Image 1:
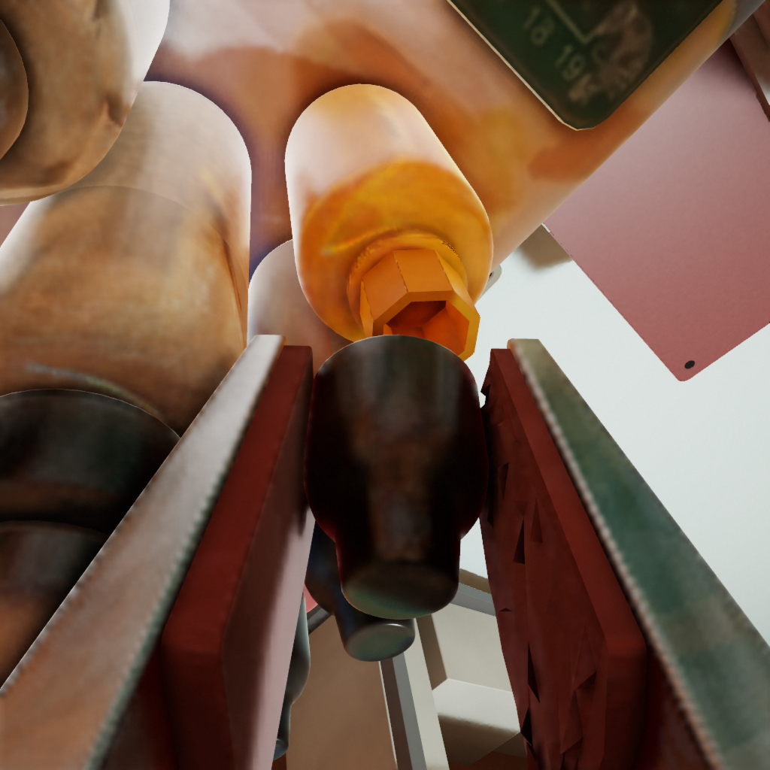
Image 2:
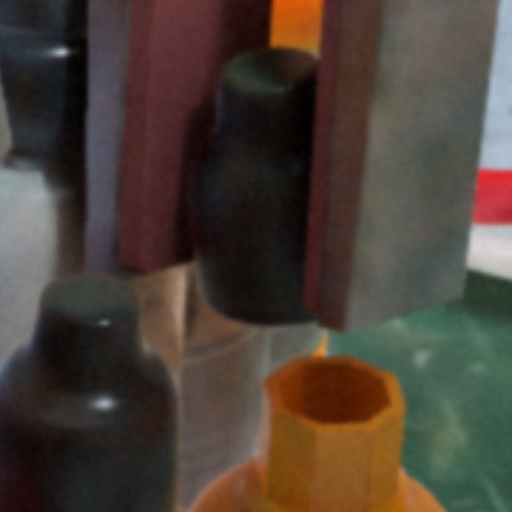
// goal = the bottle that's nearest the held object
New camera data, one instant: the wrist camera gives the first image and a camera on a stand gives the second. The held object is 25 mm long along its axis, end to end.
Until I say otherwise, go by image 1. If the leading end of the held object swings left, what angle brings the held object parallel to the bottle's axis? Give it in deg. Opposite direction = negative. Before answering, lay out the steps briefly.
Leading end at (394, 398)
20 mm back along its center line: (395, 545)
If it were straight, that would be at (432, 537)
The difference has a component of 37.2 px left
At about 10.79 px/mm, that's 37.2 / 10.79 = 3.4 mm
Its rear end leans asin(3.4 / 20) = 10° that way, so its leading end points right
Answer: 10

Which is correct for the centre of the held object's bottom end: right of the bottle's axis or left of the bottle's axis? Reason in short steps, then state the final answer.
Leading end at (394, 398), bottle at (425, 338)
Gap along the axis ≈ 11.2 mm
Pushed straight on, it lands at (378, 343)
Its miss has a component of 45.5 px left
Scale that way ≈ 7.73 px/mm
Offset = 45.5 / 7.73 = 5.9 mm
Answer: left
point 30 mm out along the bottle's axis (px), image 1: (492, 518)
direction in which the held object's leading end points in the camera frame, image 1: [0.00, -0.67, 0.75]
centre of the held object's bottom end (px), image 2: (291, 282)
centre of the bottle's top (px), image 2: (333, 393)
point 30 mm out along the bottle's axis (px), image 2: (356, 142)
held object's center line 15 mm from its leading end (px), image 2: (277, 152)
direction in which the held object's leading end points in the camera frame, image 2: [0.11, 0.87, 0.48]
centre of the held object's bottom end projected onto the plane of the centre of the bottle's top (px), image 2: (284, 373)
